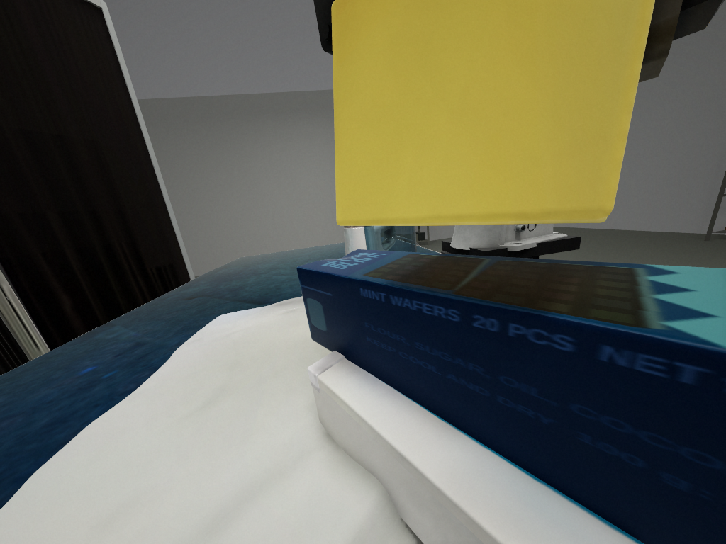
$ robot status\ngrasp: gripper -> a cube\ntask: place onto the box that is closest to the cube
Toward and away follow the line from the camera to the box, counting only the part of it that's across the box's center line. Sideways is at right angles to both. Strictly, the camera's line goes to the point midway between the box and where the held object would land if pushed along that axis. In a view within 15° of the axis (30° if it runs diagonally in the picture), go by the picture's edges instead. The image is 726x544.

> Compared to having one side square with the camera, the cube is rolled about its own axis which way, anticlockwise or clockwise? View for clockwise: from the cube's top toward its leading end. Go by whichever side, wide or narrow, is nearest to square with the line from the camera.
clockwise
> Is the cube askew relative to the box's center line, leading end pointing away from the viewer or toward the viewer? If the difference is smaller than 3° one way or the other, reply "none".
toward
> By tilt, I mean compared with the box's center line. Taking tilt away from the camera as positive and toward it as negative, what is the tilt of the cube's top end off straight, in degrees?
+7°
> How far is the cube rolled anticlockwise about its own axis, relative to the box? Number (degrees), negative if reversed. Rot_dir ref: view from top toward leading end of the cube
-1
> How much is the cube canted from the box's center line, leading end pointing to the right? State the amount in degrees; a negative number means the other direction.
-4
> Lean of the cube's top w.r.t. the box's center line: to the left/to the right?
right
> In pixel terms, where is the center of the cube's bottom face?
x=467, y=224
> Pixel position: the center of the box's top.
x=473, y=271
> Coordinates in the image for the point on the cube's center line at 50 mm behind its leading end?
x=479, y=69
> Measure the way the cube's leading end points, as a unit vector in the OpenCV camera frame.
[0.01, 0.98, 0.19]
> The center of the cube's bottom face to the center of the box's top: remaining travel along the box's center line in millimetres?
17.9 mm
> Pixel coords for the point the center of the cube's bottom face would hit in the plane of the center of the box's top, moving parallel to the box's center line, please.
x=467, y=270
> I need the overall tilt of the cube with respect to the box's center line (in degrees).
8°
